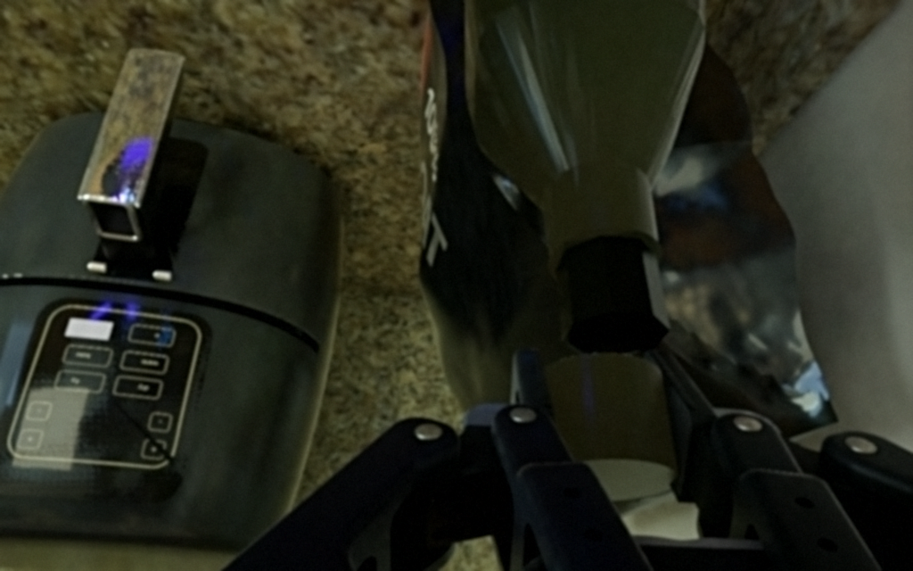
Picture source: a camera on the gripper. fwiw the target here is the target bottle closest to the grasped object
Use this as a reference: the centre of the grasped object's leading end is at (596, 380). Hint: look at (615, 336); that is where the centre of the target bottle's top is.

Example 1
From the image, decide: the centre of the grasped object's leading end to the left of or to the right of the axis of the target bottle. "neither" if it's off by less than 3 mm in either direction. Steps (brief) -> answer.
Leading end at (596, 380), target bottle at (615, 336)
Gap along the axis ≈ 9.3 mm
Pushed straight on, it lands at (592, 347)
Its miss has a component of 24.3 px to the left
Scale that way ≈ 3.98 px/mm
Offset = 24.3 / 3.98 = 6.1 mm
Answer: left

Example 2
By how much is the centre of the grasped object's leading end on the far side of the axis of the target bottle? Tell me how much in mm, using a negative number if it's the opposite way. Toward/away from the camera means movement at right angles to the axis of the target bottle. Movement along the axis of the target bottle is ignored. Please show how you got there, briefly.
Leading end at (596, 380), target bottle at (615, 336)
Gap along the axis ≈ 9.3 mm
Pushed straight on, it lands at (592, 347)
Its miss has a component of 8.7 px further from the camera
Scale that way ≈ 1.68 px/mm
Offset = 8.7 / 1.68 = 5.2 mm
Answer: 5.2

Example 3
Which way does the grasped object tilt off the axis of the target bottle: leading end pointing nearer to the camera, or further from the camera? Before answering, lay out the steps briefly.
Leading end at (596, 380)
20 mm back along its center line: (604, 458)
If it were straight, that would be at (605, 459)
The difference has a component of 1.2 px nearer to the camera
At about 1.16 px/mm, that's 1.2 / 1.16 = 1.0 mm
Its back end leans asin(1.0 / 20) = 3° that way, so its leading end points further from the camera
Answer: further
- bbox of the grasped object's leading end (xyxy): [533, 351, 661, 405]
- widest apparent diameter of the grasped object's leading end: 129 px
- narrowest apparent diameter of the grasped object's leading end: 54 px
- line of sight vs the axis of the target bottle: 64°
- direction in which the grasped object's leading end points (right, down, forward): [0.04, -0.83, 0.56]
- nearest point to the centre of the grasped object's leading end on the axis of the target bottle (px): (620, 370)
